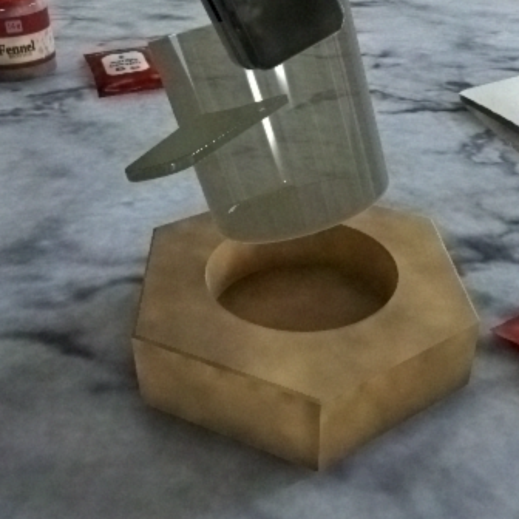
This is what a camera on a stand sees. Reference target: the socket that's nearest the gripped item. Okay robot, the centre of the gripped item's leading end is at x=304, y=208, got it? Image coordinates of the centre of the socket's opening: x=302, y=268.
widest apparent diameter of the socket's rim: 193 px
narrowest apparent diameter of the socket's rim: 112 px
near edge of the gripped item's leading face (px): x=297, y=240
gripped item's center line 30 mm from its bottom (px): x=269, y=89
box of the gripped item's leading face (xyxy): [220, 176, 390, 246]
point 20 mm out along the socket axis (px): x=303, y=201
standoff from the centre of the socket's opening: 0.0183 m
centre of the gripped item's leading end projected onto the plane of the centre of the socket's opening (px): x=303, y=269
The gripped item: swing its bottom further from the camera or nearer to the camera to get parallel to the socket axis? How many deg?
further, 12°
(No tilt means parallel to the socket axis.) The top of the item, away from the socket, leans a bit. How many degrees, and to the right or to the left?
17° to the left
